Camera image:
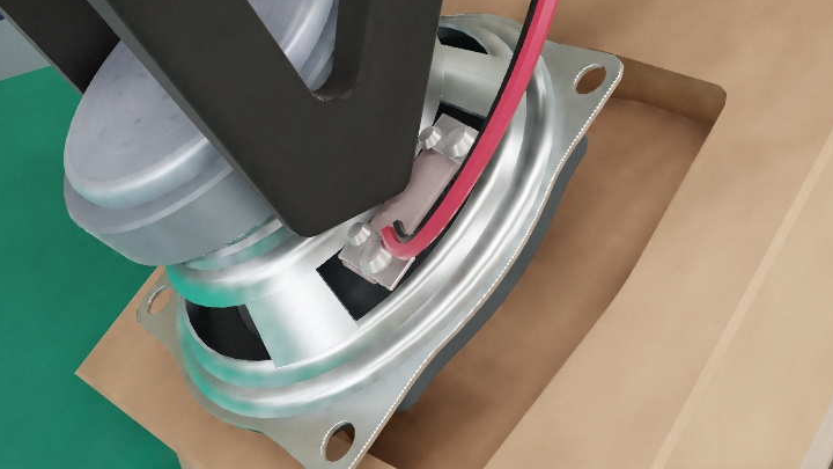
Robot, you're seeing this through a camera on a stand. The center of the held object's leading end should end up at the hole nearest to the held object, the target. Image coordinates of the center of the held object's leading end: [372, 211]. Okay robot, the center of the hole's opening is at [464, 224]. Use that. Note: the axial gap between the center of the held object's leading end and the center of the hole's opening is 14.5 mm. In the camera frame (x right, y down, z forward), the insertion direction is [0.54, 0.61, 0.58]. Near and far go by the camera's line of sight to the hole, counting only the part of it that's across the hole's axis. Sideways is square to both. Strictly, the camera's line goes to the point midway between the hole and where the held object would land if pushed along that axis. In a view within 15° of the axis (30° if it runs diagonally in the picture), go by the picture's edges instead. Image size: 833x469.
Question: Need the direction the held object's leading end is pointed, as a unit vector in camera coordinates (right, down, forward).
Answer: [0.52, 0.58, 0.62]
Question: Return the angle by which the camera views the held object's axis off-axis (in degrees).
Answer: 56 deg
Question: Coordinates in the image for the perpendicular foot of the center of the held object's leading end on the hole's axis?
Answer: [404, 167]
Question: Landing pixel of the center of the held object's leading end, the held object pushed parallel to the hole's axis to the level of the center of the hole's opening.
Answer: [435, 267]
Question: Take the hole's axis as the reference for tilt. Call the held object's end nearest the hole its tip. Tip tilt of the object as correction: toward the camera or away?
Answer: As correction, the tip should be tilted 3° toward the camera.
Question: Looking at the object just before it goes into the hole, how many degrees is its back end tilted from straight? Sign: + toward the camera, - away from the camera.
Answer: +3°
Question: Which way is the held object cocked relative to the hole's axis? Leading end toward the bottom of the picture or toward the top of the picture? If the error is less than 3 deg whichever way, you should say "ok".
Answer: ok
